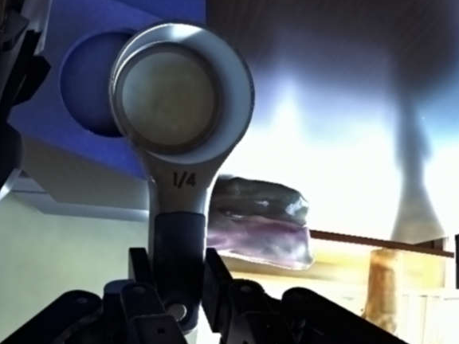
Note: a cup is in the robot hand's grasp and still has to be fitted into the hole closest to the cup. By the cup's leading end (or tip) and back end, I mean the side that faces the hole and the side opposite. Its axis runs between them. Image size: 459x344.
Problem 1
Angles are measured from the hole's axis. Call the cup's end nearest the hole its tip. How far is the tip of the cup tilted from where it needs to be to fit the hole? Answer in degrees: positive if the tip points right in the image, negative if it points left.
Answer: -4°
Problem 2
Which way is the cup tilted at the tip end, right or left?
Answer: Left
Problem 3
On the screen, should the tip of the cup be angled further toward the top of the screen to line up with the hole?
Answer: Yes
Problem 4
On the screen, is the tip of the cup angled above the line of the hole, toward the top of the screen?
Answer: No
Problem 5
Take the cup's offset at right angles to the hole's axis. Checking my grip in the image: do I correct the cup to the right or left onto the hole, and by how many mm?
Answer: Left, 22.0 mm
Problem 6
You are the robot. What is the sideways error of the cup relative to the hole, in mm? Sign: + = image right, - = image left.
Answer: +22.0 mm
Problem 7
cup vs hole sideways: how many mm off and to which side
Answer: 22.0 mm, right
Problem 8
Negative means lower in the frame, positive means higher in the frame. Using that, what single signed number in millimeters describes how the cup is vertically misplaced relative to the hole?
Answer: -8.9 mm
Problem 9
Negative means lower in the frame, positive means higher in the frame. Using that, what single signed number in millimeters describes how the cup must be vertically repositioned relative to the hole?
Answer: +8.9 mm
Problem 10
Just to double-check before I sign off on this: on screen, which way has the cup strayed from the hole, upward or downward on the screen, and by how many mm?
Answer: Downward, 8.9 mm
